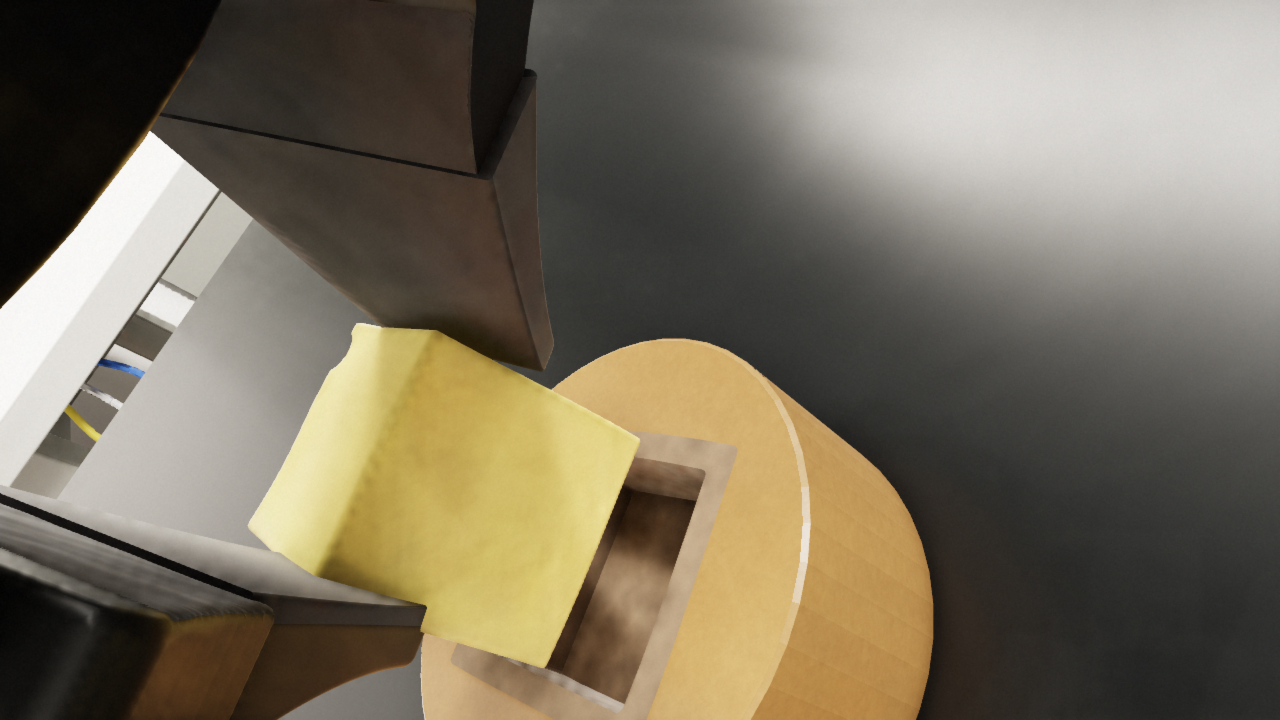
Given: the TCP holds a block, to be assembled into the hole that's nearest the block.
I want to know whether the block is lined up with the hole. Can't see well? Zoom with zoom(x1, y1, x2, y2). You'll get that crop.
zoom(230, 140, 810, 720)
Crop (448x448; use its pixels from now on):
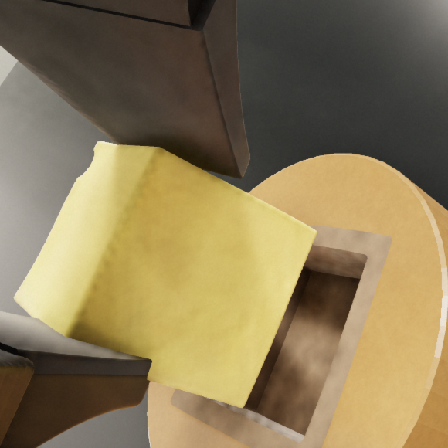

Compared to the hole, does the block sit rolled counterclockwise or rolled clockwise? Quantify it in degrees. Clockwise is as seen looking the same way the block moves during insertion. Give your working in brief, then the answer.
Across its leading end, its midline runs from (201,380) to (272,219)
Matched to the hole, that would run from (205,382) to (268,218)
So it's rolled about 5° clockwise
Final answer: 5° clockwise

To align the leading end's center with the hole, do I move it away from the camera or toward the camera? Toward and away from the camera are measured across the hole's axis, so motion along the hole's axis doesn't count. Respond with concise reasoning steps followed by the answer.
Leading end at (238,297), hole at (274,325)
Gap along the axis ≈ 10.6 mm
Pushed straight in, it lands at (274,315)
Its miss has a component of 4.0 px away from the camera
Scale that way ≈ 3.19 px/mm
Offset = 4.0 / 3.19 = 1.3 mm
Final answer: toward

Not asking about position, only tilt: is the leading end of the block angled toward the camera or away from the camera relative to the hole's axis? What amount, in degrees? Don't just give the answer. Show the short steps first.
Leading end at (238,297)
30 mm back along its center line: (102,239)
If it were straight, that would be at (111,236)
The difference has a component of 8.2 px away from the camera
At about 2.59 px/mm, that's 8.2 / 2.59 = 3.2 mm
Its tail end leans asin(3.2 / 30) = 6° that way, so its leading end points toward the camera
Final answer: 6° toward

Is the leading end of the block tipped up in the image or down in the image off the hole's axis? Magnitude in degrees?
2° up

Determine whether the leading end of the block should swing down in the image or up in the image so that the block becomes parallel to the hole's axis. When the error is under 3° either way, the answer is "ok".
ok

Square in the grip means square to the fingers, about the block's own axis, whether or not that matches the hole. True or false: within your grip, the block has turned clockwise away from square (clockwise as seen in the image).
True

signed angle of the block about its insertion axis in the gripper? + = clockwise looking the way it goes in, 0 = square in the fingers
+6°
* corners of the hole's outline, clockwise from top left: (252,235), (370,253), (303,444), (188,390)
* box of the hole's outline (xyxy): [188, 235, 370, 444]
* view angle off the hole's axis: 49°
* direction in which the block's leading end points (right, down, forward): [0.72, 0.44, 0.53]
